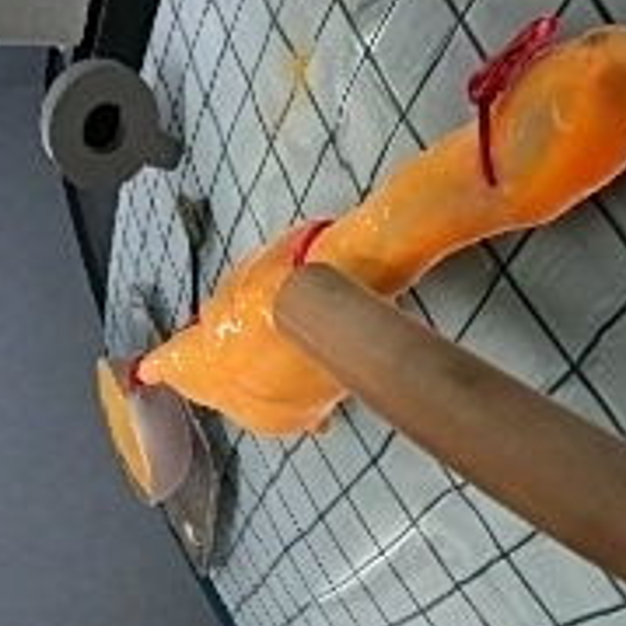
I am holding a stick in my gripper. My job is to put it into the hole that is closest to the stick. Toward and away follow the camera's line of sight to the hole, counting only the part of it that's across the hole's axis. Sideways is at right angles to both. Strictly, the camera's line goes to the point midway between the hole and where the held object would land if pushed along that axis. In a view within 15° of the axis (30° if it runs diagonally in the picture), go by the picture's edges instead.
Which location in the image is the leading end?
(308, 302)

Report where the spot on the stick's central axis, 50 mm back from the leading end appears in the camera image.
(411, 376)

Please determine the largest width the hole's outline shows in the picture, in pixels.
52 px

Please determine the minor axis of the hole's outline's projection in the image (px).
44 px

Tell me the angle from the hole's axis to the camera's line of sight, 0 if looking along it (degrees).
18°

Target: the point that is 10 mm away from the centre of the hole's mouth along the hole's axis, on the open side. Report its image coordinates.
(108, 132)

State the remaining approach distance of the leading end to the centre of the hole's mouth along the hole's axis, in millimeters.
Hard to tell at this size: probably 237 to 283 mm. A closer look would help.

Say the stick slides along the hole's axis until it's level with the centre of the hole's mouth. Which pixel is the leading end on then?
(102, 127)

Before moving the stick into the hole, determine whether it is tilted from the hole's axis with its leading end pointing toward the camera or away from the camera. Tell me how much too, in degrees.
Toward, 1°

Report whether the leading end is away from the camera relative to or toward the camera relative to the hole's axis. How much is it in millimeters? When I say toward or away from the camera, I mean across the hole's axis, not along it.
Can't tell exactly from this view: probably between 8.0 mm toward and 3.0 mm away. I'd look again from closer, or from another side.
